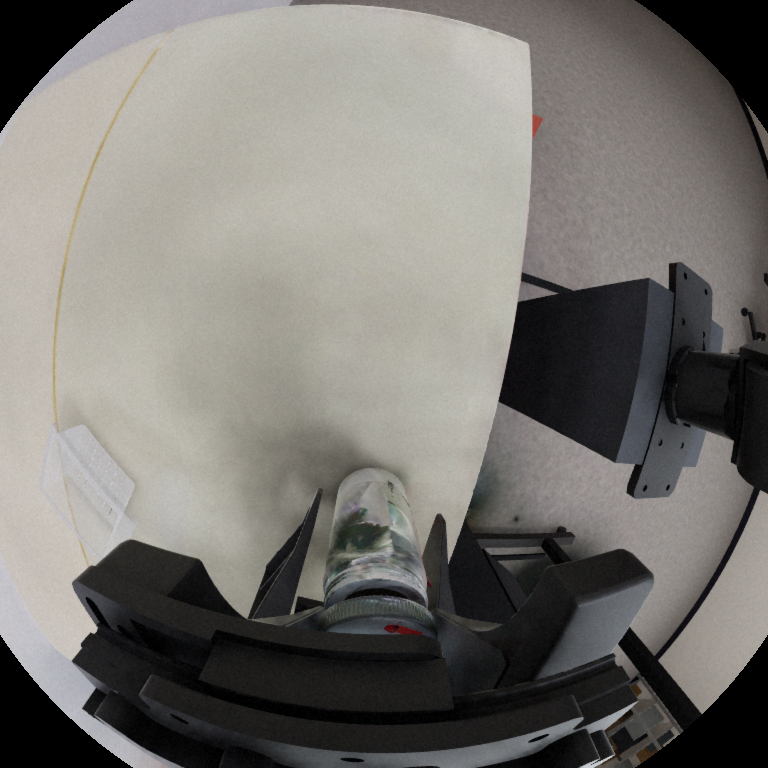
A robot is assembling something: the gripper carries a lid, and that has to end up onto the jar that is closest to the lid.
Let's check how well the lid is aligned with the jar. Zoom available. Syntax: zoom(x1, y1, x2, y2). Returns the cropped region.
zoom(270, 540, 450, 720)
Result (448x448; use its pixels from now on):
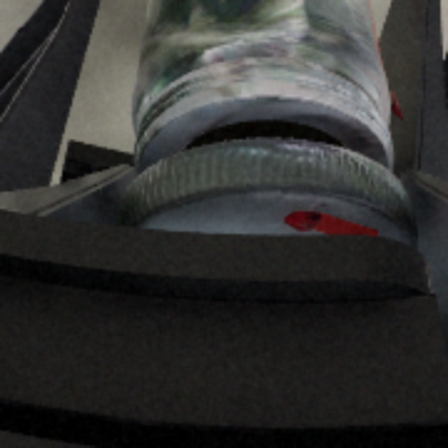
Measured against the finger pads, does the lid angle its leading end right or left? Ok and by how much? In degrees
Can't tell exactly from this view: probably between 11° left and 29° right. A closer look or another angle would help.
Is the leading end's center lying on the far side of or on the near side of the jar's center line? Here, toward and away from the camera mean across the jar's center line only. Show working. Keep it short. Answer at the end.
Leading end at (265, 223), jar at (264, 181)
Gap along the axis ≈ 3.0 mm
Pushed straight on, it lands at (264, 211)
Its miss has a component of 30.8 px to the far side
Scale that way ≈ 3.23 px/mm
Offset = 30.8 / 3.23 = 9.5 mm
=> far side
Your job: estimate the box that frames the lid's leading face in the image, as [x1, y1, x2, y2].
[118, 135, 410, 291]
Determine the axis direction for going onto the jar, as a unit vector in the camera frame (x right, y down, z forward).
[-0.05, -0.14, 0.99]
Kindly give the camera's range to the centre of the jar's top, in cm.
15.0 cm
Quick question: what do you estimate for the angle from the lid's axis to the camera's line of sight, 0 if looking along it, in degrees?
55
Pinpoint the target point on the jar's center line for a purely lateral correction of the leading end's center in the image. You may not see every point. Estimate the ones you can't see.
(264, 193)
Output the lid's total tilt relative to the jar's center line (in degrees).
2
